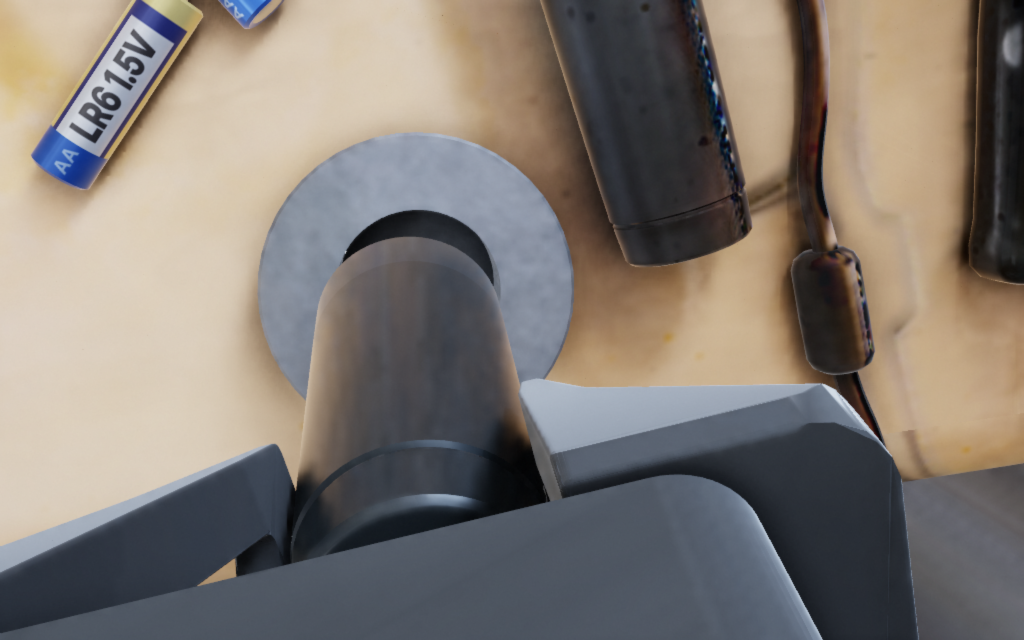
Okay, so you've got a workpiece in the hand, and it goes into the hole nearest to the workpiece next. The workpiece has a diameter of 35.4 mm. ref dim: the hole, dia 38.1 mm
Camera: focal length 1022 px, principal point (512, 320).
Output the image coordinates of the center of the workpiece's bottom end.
(409, 322)
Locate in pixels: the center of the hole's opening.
(418, 292)
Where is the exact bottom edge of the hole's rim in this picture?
(419, 373)
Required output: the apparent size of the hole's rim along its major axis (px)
166 px
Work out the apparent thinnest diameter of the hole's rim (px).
163 px
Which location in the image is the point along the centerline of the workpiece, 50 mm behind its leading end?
(418, 453)
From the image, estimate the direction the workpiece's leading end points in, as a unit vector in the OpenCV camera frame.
[-0.12, -0.39, 0.92]
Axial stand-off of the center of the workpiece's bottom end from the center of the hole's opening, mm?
Hard to tell when looking along the axis: probably 32 to 56 mm. A look from the side would settle it.
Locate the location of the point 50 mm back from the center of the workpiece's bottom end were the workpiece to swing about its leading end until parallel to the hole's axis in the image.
(411, 380)
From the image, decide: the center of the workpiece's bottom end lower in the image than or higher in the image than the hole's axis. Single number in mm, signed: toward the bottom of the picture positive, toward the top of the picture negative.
+0.5
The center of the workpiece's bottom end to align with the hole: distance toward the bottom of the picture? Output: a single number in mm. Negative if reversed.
-0.5
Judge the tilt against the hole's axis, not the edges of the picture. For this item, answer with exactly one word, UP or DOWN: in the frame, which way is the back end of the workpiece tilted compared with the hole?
DOWN
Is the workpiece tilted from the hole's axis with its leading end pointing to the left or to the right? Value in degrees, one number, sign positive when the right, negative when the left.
-1
